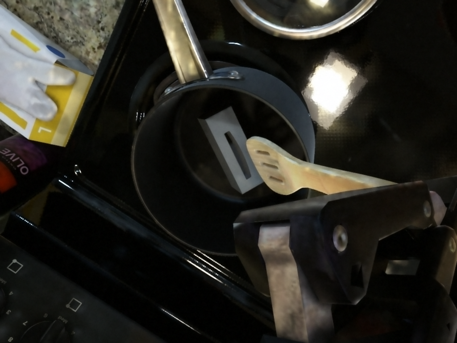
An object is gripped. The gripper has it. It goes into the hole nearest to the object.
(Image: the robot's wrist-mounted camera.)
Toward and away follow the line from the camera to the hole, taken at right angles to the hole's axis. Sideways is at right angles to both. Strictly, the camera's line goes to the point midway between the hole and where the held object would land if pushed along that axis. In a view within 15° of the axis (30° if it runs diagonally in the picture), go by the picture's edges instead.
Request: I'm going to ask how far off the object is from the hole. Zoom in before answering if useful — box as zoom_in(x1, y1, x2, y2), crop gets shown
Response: zoom_in(200, 90, 360, 250)
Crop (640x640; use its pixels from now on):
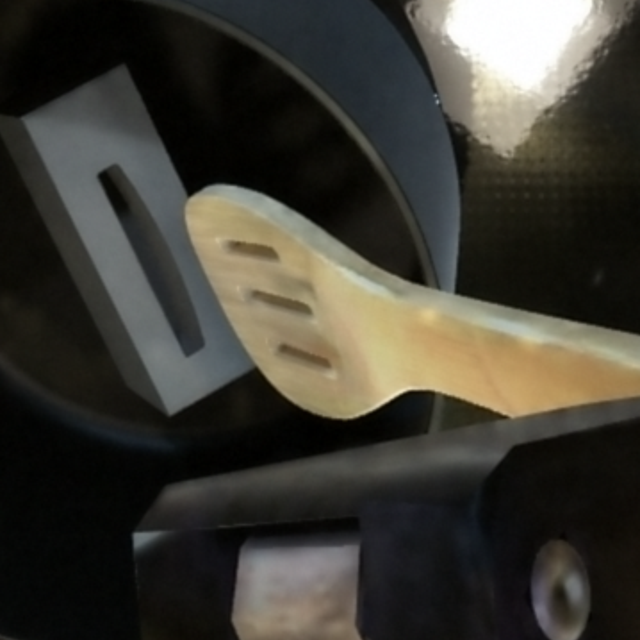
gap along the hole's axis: 10.4 mm
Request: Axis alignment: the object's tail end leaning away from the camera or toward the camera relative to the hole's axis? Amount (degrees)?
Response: toward, 1°
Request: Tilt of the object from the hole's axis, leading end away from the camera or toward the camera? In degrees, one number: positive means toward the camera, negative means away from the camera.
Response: -1
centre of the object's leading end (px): (219, 280)
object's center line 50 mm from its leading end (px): (287, 303)
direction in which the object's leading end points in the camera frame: [-0.25, -0.13, 0.96]
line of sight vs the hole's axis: 18°
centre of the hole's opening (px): (156, 259)
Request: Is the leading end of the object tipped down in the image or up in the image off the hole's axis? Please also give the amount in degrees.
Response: down, 1°
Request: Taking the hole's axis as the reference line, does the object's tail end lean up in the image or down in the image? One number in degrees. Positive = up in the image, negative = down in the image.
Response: 1
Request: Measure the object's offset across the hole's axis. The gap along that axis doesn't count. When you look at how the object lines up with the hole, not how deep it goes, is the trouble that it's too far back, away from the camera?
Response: Yes
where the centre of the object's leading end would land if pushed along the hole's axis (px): (206, 275)
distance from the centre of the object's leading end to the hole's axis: 14.5 mm
